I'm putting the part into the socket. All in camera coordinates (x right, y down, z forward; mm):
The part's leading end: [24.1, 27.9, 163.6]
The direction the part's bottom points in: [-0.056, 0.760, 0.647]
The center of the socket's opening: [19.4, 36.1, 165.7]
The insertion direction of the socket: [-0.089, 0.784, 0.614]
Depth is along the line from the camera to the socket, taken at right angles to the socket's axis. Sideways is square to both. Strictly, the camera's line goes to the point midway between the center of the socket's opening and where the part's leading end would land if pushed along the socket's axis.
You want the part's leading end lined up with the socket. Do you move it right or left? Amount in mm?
2.8 mm left

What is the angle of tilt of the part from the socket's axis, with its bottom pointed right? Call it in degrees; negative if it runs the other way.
1.1

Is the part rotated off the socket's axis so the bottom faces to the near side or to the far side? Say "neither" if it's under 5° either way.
neither

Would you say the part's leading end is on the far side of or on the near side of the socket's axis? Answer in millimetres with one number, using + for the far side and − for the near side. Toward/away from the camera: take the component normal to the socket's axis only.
4.4
